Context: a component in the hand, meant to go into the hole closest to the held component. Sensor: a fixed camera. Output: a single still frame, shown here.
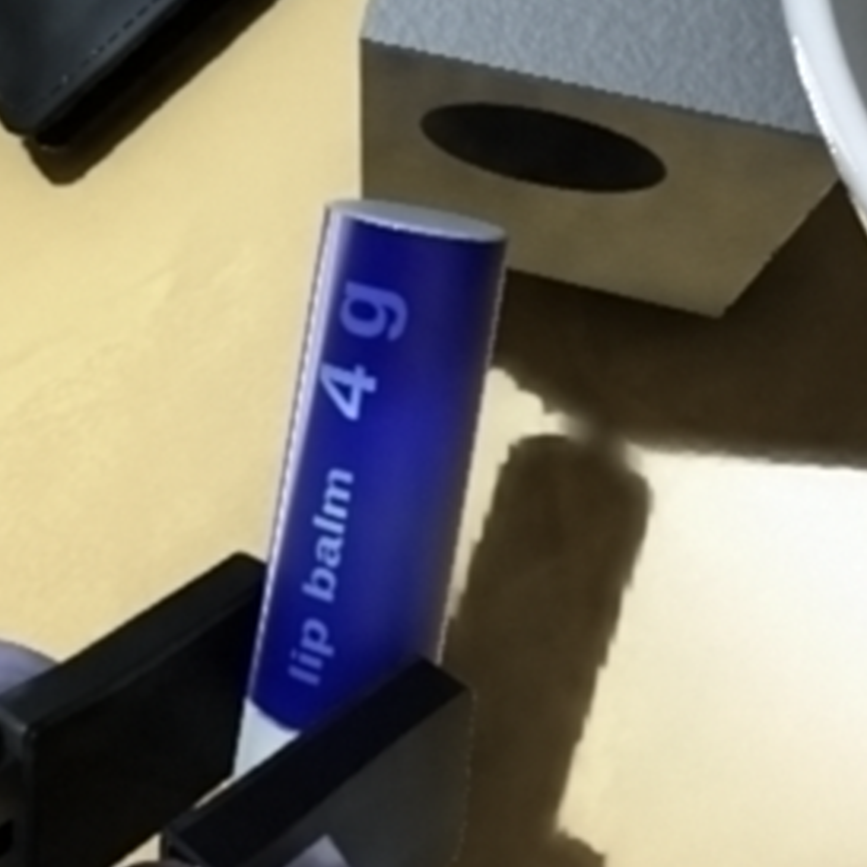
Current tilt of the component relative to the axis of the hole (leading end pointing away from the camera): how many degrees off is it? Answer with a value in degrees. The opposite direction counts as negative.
-22
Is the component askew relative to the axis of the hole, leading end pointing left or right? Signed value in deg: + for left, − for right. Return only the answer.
3
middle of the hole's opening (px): [540, 149]
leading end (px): [418, 215]
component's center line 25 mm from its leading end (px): [378, 453]
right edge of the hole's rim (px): [665, 177]
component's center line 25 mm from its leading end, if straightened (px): [362, 454]
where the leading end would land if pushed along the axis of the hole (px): [437, 132]
